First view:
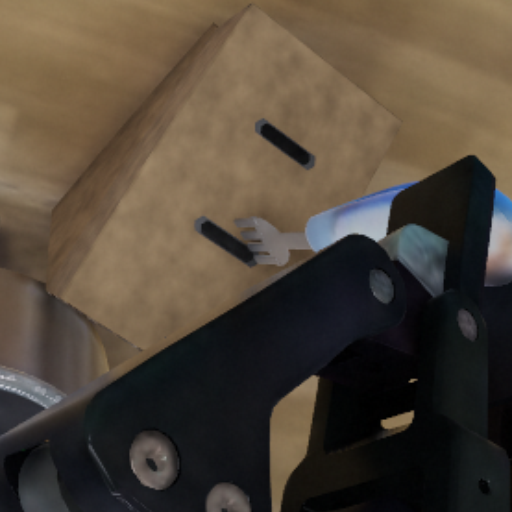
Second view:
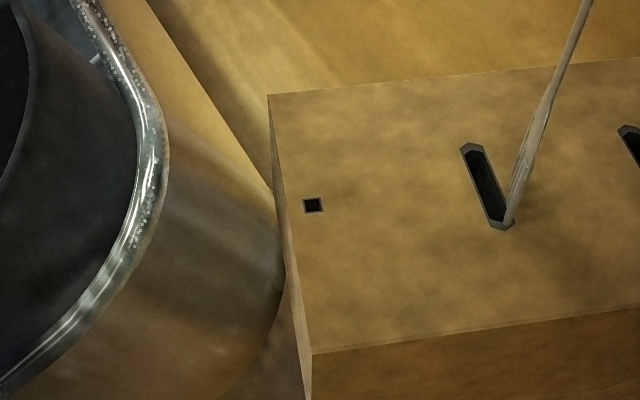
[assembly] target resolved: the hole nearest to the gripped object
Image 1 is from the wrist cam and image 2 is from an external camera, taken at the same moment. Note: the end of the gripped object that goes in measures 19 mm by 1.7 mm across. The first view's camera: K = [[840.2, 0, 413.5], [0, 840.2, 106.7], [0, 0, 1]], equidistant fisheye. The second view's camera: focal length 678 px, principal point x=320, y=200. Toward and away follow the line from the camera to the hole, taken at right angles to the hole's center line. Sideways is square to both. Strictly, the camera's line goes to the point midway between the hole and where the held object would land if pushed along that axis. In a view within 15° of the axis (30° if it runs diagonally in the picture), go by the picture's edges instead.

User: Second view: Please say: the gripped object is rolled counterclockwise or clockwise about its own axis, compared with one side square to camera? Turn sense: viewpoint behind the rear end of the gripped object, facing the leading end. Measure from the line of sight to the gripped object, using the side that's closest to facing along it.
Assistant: counterclockwise
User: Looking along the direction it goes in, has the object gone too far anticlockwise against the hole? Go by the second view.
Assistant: No
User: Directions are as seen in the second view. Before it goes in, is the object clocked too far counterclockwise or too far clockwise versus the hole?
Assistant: clockwise
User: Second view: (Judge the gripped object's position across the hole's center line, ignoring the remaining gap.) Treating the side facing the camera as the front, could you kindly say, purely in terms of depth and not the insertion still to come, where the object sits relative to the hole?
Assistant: In front of it
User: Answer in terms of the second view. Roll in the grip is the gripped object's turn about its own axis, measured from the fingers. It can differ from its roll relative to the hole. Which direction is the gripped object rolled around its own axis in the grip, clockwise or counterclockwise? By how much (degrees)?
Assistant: clockwise, 21°
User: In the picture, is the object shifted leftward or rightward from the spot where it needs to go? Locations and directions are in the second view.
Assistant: It's shifted rightward.
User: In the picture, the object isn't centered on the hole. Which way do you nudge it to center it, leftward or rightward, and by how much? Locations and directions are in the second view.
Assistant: Leftward, 6.1 mm
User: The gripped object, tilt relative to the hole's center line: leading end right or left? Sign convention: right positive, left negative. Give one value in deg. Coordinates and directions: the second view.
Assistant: -1
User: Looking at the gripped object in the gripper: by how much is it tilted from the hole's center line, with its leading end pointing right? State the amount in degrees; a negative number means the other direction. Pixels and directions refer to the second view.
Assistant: -1
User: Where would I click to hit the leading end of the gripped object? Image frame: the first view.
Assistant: x=246, y=241
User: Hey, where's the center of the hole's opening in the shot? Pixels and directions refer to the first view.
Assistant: x=227, y=241
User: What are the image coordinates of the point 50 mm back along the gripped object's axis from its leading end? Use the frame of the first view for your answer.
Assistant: x=308, y=239
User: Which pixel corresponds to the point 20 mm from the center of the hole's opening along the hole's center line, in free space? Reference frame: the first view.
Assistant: x=247, y=241
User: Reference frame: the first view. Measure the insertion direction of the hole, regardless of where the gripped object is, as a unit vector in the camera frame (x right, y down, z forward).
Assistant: [-0.53, 0.15, 0.84]
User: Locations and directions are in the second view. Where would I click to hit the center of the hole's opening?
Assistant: x=486, y=184
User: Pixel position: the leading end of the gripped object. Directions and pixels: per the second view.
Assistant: x=510, y=197
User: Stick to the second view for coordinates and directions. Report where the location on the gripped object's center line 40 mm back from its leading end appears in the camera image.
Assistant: x=565, y=60
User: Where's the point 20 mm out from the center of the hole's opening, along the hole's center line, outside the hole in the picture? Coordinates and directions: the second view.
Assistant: x=506, y=123
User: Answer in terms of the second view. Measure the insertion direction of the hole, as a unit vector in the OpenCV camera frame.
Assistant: [-0.02, 0.62, 0.78]
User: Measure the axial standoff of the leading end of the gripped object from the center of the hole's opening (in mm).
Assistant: 1.2 mm
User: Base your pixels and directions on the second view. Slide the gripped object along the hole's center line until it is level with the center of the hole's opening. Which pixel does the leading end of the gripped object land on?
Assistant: x=509, y=200
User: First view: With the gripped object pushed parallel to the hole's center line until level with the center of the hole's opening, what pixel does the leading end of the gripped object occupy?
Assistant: x=245, y=241
